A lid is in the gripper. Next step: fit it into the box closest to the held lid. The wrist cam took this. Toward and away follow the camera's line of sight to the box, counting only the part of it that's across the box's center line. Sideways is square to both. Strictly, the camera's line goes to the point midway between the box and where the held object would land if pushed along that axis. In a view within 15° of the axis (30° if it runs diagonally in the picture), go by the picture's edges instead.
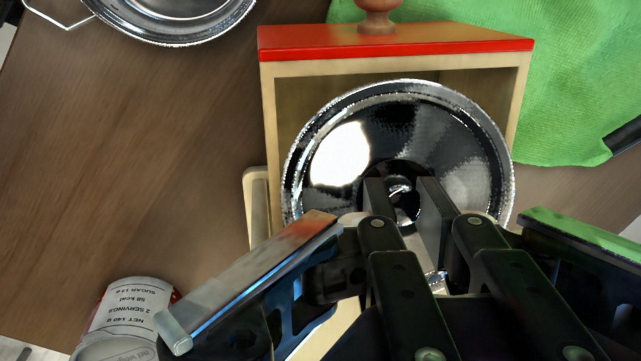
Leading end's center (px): (395, 196)
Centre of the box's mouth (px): (391, 193)
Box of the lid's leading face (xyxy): [296, 95, 495, 284]
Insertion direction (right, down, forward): [-0.14, -0.46, 0.88]
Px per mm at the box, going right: 2.2
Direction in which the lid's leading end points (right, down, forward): [0.00, -0.30, 0.96]
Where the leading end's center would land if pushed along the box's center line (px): (386, 181)
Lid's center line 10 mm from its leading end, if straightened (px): (403, 208)
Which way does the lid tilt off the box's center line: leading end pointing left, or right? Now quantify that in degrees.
Right, 1 deg
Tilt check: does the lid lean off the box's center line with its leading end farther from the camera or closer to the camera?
Farther
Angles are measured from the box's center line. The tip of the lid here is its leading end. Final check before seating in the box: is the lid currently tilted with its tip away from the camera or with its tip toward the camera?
It is tilted with its tip 13° away from the camera.
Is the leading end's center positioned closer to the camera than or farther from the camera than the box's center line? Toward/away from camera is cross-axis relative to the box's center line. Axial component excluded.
Closer
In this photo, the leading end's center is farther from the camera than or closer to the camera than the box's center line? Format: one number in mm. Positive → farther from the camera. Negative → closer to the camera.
-7.3
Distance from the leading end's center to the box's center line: 7.4 mm
